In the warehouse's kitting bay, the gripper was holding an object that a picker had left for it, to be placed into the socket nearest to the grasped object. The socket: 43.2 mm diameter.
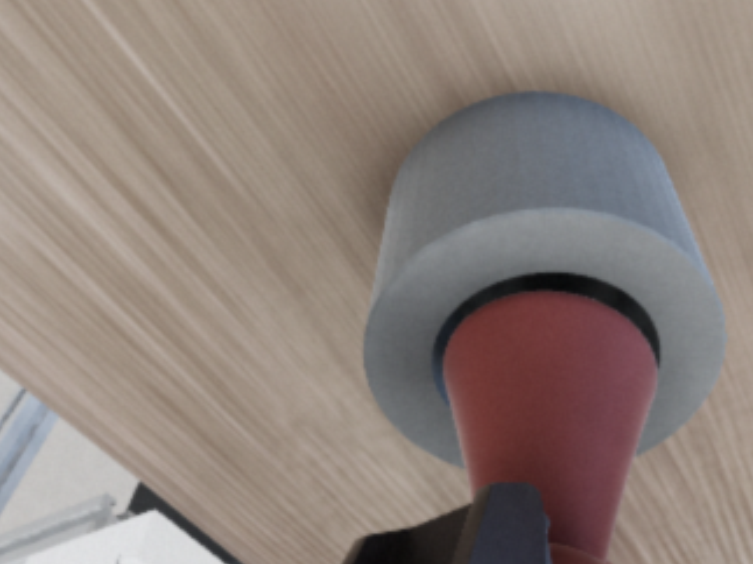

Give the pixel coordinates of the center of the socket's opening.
[546, 364]
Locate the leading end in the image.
[549, 366]
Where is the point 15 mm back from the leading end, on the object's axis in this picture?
[544, 430]
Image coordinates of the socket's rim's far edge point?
[554, 441]
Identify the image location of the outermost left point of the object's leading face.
[447, 367]
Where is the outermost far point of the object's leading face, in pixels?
[557, 435]
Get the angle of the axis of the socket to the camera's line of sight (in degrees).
43 degrees
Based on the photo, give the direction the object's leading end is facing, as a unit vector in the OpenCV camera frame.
[0.07, -0.61, 0.79]
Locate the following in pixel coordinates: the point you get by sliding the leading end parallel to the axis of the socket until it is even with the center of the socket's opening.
[548, 355]
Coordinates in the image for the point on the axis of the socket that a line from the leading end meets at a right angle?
[547, 376]
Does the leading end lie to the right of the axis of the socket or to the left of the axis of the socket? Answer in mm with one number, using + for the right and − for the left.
0.6
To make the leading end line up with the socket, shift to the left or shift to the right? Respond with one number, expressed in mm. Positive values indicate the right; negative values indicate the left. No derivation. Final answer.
-0.6
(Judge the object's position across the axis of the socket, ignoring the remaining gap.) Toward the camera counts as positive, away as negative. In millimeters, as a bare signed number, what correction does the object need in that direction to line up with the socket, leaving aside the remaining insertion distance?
-2.3
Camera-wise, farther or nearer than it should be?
Nearer
